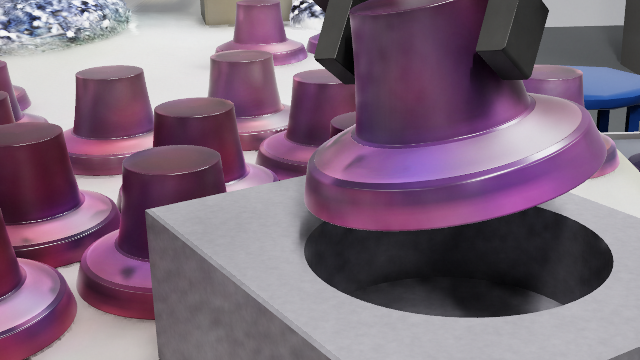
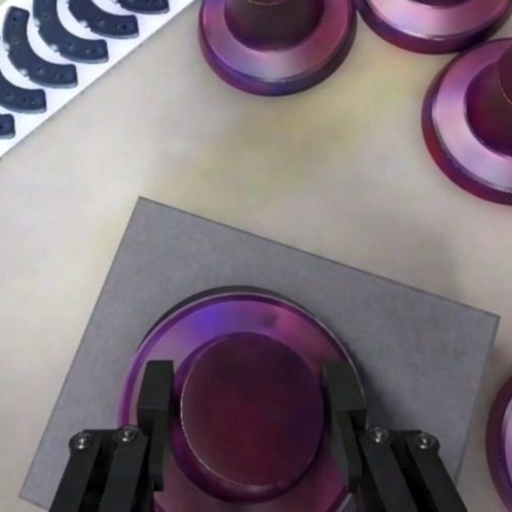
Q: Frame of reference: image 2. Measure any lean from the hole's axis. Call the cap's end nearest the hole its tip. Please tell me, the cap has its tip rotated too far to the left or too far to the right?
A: Too far to the left.
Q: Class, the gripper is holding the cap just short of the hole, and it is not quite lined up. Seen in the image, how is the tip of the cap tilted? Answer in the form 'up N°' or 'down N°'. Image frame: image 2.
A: down 6°
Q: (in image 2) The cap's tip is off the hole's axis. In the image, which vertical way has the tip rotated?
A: Down
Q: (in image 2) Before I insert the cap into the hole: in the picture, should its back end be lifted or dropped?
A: Dropped
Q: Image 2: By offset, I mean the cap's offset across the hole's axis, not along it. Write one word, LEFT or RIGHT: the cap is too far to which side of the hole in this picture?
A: RIGHT
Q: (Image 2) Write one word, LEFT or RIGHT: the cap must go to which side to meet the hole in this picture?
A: LEFT
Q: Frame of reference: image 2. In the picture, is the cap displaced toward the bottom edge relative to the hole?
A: Yes
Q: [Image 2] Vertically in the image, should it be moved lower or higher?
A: Higher
